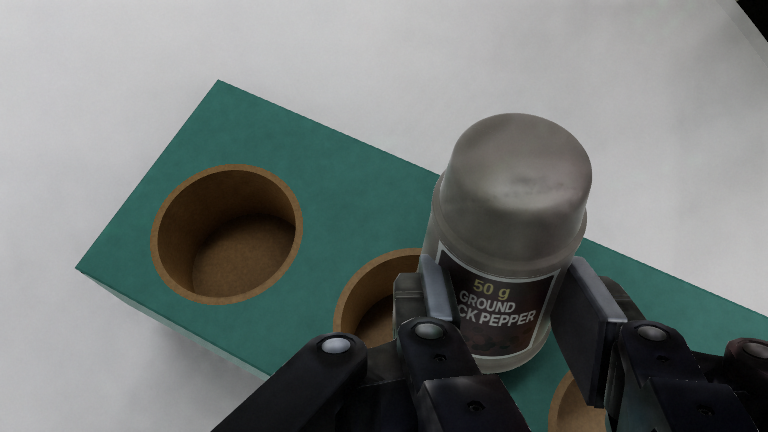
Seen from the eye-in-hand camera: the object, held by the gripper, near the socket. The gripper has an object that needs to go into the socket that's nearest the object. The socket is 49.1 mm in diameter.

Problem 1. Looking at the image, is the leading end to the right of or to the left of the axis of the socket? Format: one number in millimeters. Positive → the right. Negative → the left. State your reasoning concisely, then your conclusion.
Leading end at (478, 307), socket at (415, 325)
Gap along the axis ≈ 10.7 mm
Pushed straight in, it lands at (475, 316)
Its miss has a component of 57.6 px to the right
Scale that way ≈ 3.1 px/mm
Offset = 57.6 / 3.1 = 18.6 mm
Final answer: 18.6
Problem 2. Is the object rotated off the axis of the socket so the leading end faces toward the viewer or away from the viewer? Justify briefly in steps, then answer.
Leading end at (478, 307)
50 mm back along its center line: (508, 208)
If it were straight, that would be at (498, 247)
The difference has a component of 42.2 px away from the viewer
At about 3.76 px/mm, that's 42.2 / 3.76 = 11.2 mm
Its back end leans asin(11.2 / 50) = 13° that way, so its leading end points toward the viewer
Final answer: toward
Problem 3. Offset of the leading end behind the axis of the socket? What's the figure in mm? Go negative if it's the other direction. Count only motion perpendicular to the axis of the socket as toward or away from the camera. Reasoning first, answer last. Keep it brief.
Leading end at (478, 307), socket at (415, 325)
Gap along the axis ≈ 10.7 mm
Pushed straight in, it lands at (475, 316)
Its miss has a component of 19.8 px away from the viewer
Scale that way ≈ 2.99 px/mm
Offset = 19.8 / 2.99 = 6.6 mm
Final answer: 6.6
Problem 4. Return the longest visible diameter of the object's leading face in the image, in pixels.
145
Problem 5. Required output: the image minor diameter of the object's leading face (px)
123
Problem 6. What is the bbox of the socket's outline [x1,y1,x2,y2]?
[340, 255, 491, 402]
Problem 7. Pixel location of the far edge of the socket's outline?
(429, 255)
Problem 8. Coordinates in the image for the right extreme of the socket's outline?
(491, 339)
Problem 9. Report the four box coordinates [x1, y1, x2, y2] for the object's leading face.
[407, 248, 550, 374]
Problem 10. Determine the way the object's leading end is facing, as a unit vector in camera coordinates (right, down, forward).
[-0.03, 0.60, 0.80]
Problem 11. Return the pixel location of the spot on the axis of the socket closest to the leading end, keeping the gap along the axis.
(415, 316)
